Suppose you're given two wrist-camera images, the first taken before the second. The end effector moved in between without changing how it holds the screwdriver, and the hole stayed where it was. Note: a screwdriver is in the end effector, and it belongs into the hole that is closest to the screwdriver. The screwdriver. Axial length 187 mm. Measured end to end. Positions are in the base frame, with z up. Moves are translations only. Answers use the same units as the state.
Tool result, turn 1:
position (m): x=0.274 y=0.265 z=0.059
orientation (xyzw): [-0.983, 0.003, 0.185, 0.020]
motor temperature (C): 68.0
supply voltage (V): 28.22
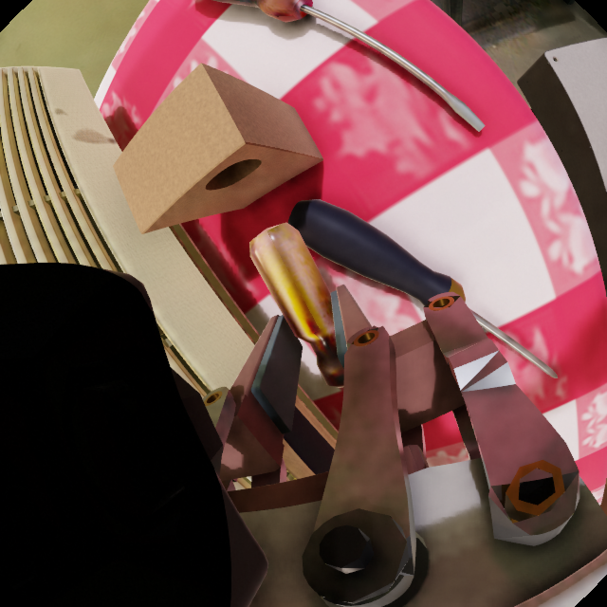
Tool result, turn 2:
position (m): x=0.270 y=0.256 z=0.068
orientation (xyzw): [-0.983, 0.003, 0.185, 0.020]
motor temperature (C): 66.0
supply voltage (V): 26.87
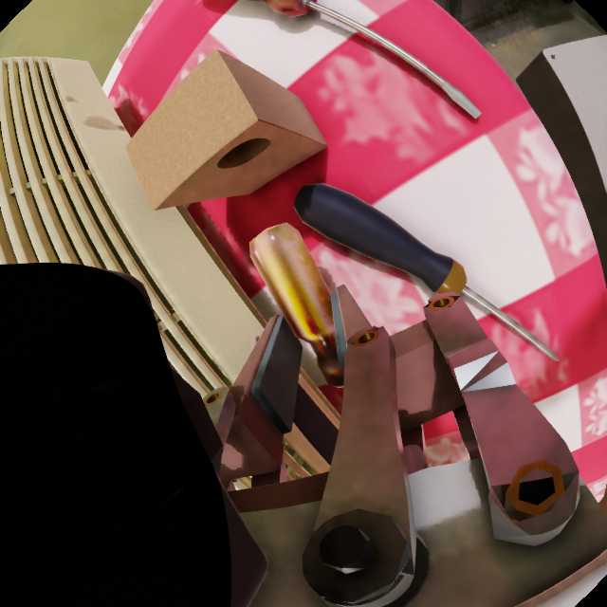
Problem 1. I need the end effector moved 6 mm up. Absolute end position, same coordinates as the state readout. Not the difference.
x=0.270 y=0.256 z=0.074
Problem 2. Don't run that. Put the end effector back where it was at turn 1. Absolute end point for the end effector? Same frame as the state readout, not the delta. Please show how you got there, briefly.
Now at x=0.270 y=0.256 z=0.068
Move by x=0.004 y=0.009 z=-0.009
x: 0.270 + 0.004 = 0.274
y: 0.256 + 0.009 = 0.265
z: 0.068 - 0.009 = 0.059
So: x=0.274 y=0.265 z=0.059
